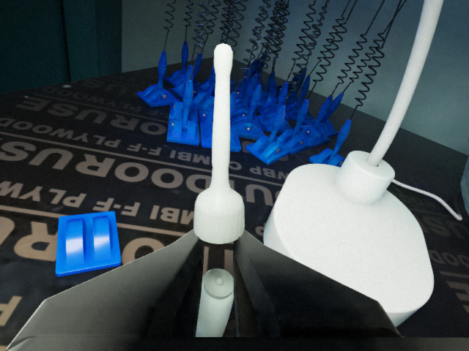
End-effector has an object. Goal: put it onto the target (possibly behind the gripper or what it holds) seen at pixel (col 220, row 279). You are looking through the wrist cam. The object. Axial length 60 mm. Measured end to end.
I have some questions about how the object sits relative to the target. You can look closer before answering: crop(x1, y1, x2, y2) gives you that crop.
crop(120, 100, 320, 300)
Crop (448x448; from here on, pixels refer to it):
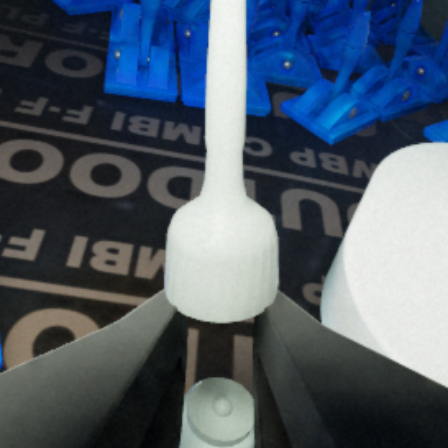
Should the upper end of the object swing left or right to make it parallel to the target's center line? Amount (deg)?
right, 13°
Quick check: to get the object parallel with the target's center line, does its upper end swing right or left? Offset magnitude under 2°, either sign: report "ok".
right
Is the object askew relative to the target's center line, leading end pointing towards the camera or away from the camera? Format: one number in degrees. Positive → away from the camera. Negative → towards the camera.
-10
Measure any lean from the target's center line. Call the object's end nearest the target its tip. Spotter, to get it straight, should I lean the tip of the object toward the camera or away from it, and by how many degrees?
Away from the camera, 10°
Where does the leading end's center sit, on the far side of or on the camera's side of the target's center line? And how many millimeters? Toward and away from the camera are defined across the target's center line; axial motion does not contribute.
camera's side, 2.4 mm
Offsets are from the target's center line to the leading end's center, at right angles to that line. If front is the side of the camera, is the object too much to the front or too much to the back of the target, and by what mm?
Too much to the front, 2.4 mm.
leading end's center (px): (221, 288)
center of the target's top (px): (224, 403)
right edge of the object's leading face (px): (277, 295)
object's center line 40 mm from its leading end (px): (227, 40)
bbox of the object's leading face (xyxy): [164, 257, 277, 323]
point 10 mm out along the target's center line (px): (235, 372)
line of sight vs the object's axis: 55°
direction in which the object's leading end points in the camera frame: [-0.04, 0.91, 0.41]
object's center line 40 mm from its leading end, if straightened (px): (287, 71)
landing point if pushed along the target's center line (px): (186, 401)
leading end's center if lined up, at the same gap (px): (264, 291)
